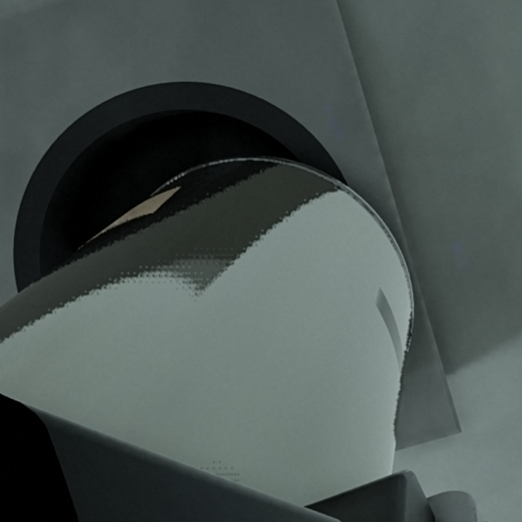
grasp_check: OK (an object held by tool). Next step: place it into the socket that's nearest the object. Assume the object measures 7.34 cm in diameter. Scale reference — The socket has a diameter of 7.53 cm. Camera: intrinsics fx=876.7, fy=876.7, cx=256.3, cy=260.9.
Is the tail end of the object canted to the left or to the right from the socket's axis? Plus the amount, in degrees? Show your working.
Leading end at [258, 306]
50 mm back along its center line: [201, 401]
If it were straight, that would be at [247, 360]
The difference has a component of 46.8 px to the left
At about 5.39 px/mm, that's 46.8 / 5.39 = 8.7 mm
Its tail end leans asin(8.7 / 50) = 10° that way, so its leading end points to the right
Final answer: Left, 10°
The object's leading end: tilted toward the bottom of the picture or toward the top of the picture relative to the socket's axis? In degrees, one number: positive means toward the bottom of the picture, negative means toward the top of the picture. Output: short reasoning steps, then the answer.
Leading end at [258, 306]
50 mm back along its center line: [201, 401]
If it were straight, that would be at [247, 360]
The difference has a component of 44.1 px toward the bottom of the picture
At about 5.24 px/mm, that's 44.1 / 5.24 = 8.4 mm
Its tail end leans asin(8.4 / 50) = 10° that way, so its leading end points toward the top of the picture
Final answer: -10
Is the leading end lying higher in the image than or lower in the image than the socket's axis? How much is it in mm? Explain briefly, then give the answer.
Leading end at [258, 306], socket at [187, 261]
Gap along the axis ≈ 11.5 mm
Pushed straight in, it lands at [260, 297]
Its miss has a component of 36.0 px toward the bottom of the picture
Scale that way ≈ 3.91 px/mm
Offset = 36.0 / 3.91 = 9.2 mm
Final answer: Lower, 9.2 mm
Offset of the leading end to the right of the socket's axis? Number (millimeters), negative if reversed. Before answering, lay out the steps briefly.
Leading end at [258, 306], socket at [187, 261]
Gap along the axis ≈ 11.5 mm
Pushed straight in, it lands at [260, 297]
Its miss has a component of 72.6 px to the right
Scale that way ≈ 3.95 px/mm
Offset = 72.6 / 3.95 = 18.4 mm
Final answer: 18.4
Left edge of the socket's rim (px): [39, 260]
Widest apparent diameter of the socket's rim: 299 px
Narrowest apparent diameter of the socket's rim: 292 px
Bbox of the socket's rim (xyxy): [39, 109, 337, 405]
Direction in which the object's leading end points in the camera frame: [0.21, -0.31, 0.93]
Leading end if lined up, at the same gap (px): [181, 268]
